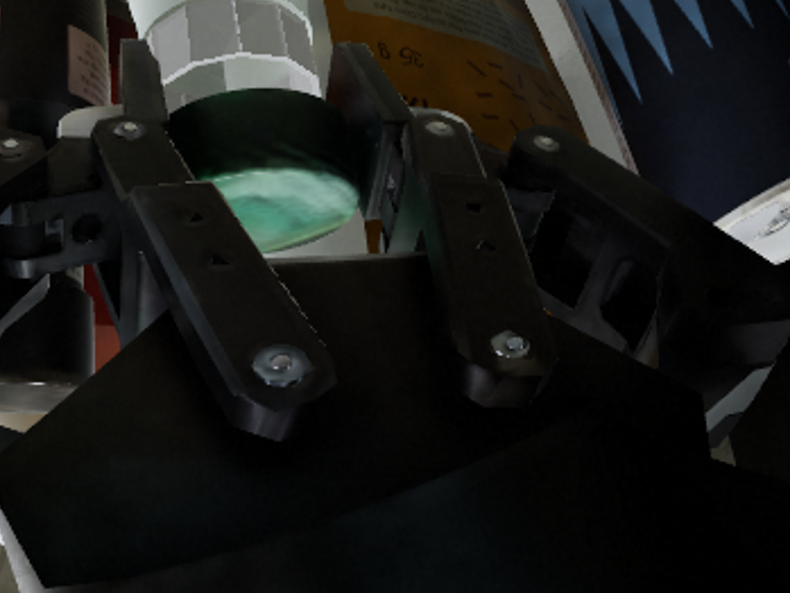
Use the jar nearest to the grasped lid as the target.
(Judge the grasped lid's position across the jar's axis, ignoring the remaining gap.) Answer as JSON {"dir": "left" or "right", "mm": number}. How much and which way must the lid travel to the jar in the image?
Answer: {"dir": "left", "mm": 2.0}
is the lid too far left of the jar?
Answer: no
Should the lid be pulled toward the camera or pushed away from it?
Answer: pulled
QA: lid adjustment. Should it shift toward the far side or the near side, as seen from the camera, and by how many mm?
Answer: Near side, 6.5 mm
